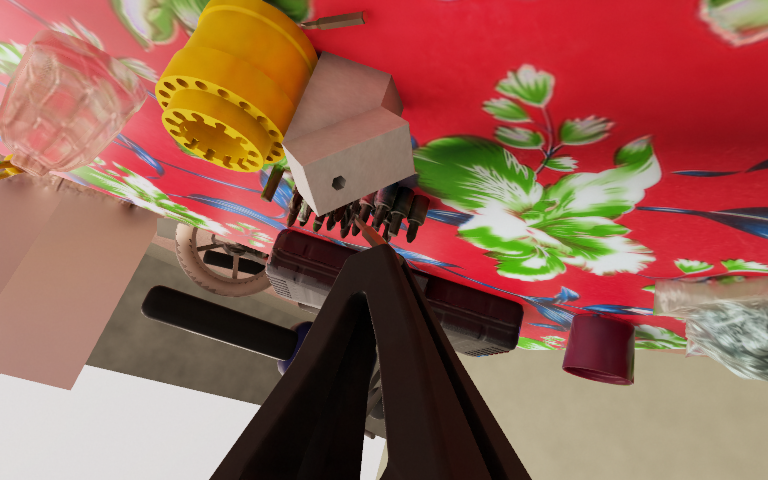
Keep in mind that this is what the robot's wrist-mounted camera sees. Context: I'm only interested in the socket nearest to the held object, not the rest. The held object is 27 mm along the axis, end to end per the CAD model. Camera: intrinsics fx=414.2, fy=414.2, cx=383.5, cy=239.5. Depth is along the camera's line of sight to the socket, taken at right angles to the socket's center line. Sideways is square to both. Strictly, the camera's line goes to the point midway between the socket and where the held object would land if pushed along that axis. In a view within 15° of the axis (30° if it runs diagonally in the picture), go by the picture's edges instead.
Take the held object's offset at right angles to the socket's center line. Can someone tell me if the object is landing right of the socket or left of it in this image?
It's landing left of it.

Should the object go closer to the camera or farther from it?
Closer

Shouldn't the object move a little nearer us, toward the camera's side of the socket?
Yes

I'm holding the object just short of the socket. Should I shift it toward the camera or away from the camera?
I should shift it toward the camera.
